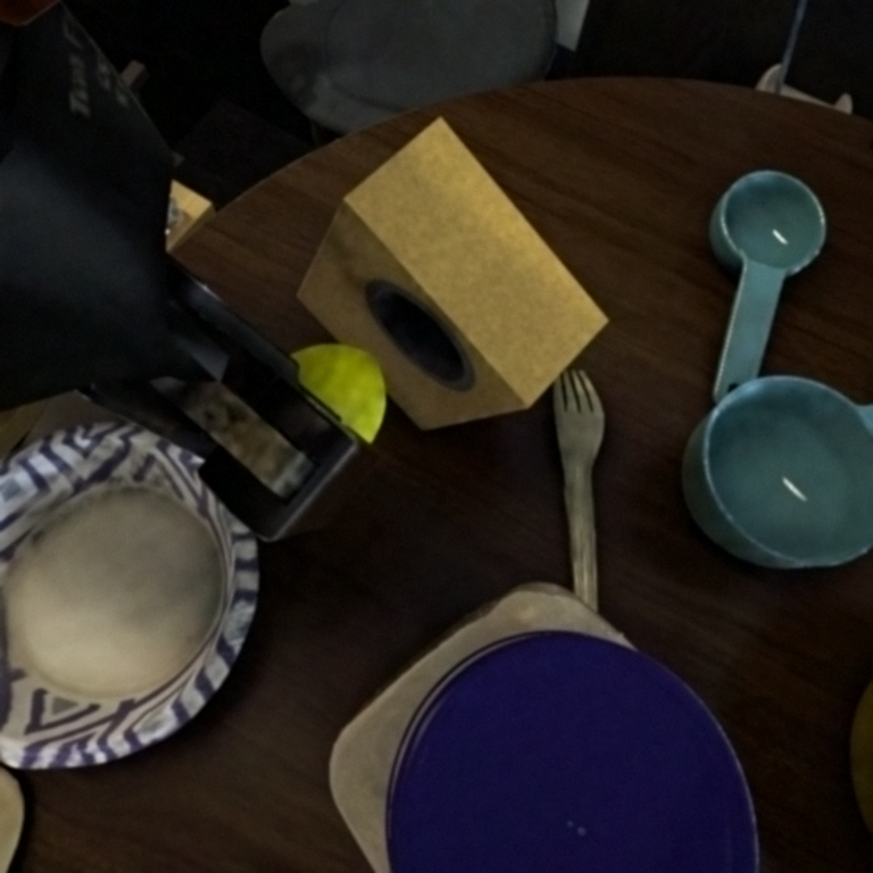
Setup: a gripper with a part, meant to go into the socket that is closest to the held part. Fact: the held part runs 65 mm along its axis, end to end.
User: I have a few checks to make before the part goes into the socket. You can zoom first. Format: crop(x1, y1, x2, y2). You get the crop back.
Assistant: crop(250, 190, 490, 430)
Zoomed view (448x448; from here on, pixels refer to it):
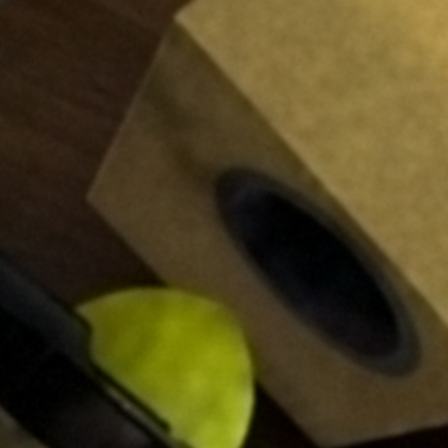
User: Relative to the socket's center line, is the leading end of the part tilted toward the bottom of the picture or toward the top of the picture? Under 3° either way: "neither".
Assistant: neither
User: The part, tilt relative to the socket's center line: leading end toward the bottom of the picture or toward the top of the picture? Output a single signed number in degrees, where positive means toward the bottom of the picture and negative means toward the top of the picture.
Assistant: -1
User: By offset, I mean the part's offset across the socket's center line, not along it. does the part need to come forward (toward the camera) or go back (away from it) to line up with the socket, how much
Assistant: back, 4 mm
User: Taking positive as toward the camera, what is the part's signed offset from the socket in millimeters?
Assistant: +4 mm
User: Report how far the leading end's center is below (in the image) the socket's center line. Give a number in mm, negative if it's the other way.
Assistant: -7
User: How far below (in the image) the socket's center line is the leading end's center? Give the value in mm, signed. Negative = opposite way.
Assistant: -7
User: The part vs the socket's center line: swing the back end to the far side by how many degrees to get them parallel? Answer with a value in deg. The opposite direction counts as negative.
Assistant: -1
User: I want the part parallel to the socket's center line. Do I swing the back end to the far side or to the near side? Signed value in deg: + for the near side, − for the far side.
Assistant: 1
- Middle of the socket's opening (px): (314, 276)
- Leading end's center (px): (229, 312)
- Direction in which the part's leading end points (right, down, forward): [0.66, -0.71, 0.26]
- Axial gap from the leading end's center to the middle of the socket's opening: 21 mm
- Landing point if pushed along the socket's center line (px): (297, 247)
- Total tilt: 1°
